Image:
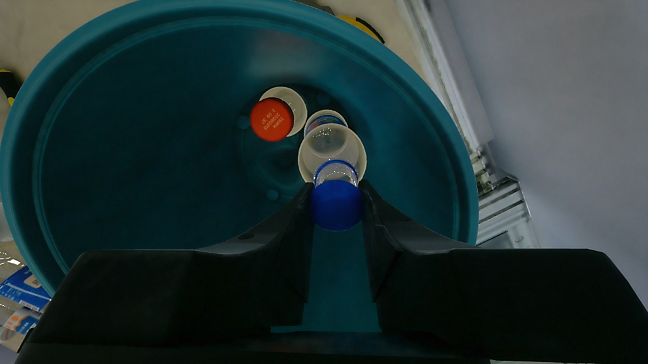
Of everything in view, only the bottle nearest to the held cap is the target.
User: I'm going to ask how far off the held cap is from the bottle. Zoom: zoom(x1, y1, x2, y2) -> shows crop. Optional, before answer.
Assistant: zoom(290, 150, 390, 250)
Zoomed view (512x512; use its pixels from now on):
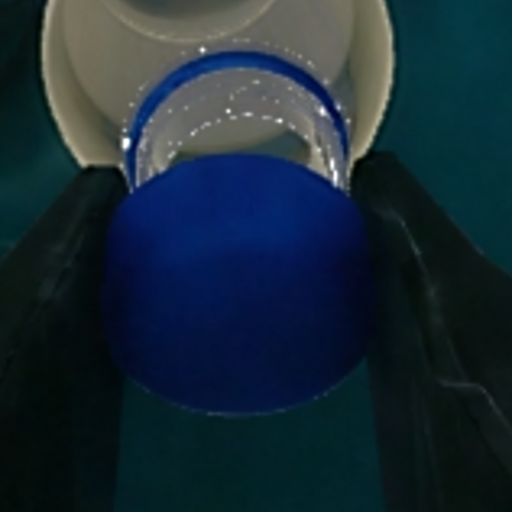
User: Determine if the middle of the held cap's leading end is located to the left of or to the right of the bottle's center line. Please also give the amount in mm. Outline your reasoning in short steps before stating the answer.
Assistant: Leading end at [236, 254], bottle at [245, 197]
Gap along the axis ≈ 14.7 mm
Pushed straight on, it lands at [227, 202]
Its miss has a component of 18.3 px to the left
Scale that way ≈ 7.87 px/mm
Offset = 18.3 / 7.87 = 2.3 mm
Final answer: left, 2.3 mm
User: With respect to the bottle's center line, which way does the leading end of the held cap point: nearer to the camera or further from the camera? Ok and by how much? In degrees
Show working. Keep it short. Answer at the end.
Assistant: If it were straight, the held cap would be seen about 27° from end-on
It's seen about 44° from end-on
Its tail end leans 44 - 27 = 17° further from the camera, so its leading end points nearer to the camera
Final answer: nearer, 17°
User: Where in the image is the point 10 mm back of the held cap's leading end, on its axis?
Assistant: [238, 317]
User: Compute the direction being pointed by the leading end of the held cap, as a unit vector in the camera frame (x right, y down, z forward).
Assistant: [0.02, -0.63, 0.77]
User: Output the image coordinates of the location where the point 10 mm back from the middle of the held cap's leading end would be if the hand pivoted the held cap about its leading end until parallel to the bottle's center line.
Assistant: [243, 295]
